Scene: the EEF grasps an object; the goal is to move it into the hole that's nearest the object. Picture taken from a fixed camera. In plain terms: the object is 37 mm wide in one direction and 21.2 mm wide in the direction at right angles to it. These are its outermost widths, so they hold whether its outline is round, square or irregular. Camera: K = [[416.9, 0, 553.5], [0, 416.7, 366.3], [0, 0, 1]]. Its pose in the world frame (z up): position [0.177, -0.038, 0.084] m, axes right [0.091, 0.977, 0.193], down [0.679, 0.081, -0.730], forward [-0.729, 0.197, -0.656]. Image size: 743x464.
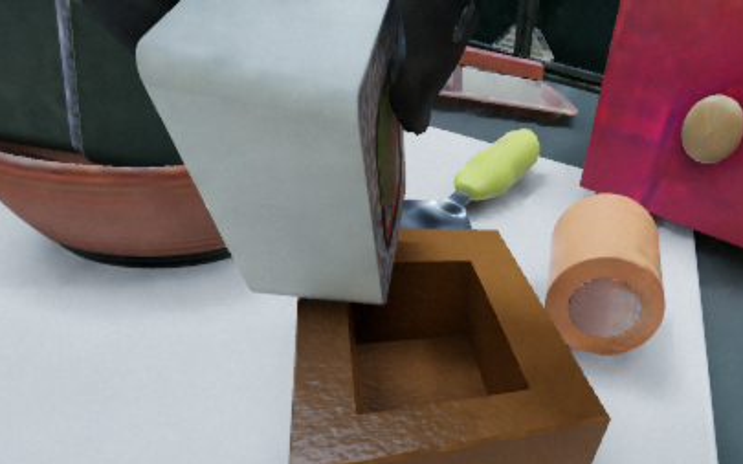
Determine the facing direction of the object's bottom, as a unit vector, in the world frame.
[-0.25, -0.04, -0.97]

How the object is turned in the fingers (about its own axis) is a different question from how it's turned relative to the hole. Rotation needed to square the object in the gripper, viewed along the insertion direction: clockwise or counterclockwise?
Counterclockwise

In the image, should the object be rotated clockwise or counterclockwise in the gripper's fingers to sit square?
counterclockwise

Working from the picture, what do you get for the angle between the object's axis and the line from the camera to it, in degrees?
49

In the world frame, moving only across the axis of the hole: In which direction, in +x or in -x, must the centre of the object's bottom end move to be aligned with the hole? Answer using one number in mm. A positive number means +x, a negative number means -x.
17

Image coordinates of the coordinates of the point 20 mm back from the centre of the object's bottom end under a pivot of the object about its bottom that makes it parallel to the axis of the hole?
[324, 125]

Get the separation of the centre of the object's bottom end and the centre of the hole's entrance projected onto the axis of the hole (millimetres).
6

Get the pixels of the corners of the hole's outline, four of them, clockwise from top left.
[343, 262], [471, 260], [530, 389], [355, 415]

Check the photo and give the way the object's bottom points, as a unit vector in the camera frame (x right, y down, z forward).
[-0.24, 0.53, 0.81]

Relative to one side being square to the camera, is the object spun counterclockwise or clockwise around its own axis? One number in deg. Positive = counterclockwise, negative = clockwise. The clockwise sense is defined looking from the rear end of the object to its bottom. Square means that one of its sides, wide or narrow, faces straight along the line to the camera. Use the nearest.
-18

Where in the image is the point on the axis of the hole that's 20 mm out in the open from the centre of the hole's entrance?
[426, 217]

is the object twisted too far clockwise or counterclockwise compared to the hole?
clockwise

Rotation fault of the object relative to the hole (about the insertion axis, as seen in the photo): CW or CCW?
CW

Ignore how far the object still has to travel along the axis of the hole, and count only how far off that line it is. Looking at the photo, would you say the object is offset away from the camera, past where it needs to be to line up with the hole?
Yes

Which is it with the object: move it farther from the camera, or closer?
Move it closer to the camera, 21 mm.

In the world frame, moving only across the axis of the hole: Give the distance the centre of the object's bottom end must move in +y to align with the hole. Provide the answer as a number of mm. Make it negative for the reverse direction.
19

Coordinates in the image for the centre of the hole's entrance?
[427, 319]

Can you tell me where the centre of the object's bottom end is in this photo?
[341, 235]

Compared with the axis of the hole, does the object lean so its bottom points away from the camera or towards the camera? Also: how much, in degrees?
15 degrees away

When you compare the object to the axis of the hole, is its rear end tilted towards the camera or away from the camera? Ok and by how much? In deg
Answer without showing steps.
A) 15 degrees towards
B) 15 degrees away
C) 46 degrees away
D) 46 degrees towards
A

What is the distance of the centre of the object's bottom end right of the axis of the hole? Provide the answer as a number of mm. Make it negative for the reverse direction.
-14

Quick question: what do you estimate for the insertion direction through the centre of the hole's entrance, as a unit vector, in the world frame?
[0.00, 0.00, -1.00]

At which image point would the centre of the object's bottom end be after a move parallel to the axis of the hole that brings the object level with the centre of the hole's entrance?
[345, 261]

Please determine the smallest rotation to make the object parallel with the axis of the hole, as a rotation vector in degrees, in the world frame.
[2, -15, 0]

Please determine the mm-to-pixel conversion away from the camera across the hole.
3.2

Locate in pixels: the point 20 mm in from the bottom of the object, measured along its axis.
[320, 138]
